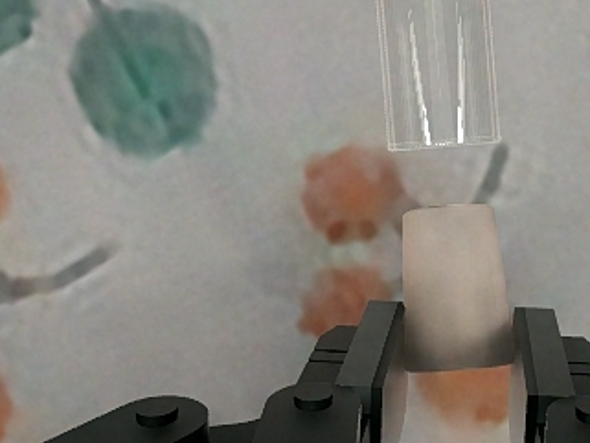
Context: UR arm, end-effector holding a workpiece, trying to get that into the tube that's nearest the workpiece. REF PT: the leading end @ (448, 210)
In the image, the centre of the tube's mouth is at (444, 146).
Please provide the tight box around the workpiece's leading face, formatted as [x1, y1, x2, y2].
[402, 203, 494, 216]
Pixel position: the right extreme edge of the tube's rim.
(494, 142)
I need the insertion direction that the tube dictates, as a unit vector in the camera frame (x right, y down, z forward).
[-0.08, -1.00, -0.03]
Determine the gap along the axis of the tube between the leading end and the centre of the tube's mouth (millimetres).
11.1
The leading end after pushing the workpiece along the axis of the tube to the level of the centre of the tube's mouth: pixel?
(443, 146)
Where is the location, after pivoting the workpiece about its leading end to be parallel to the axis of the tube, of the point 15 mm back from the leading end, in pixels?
(455, 295)
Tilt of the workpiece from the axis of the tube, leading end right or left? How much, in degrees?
0°
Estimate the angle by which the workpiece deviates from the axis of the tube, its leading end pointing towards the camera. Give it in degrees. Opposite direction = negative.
-11
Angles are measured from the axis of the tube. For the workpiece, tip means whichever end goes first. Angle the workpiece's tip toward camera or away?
toward
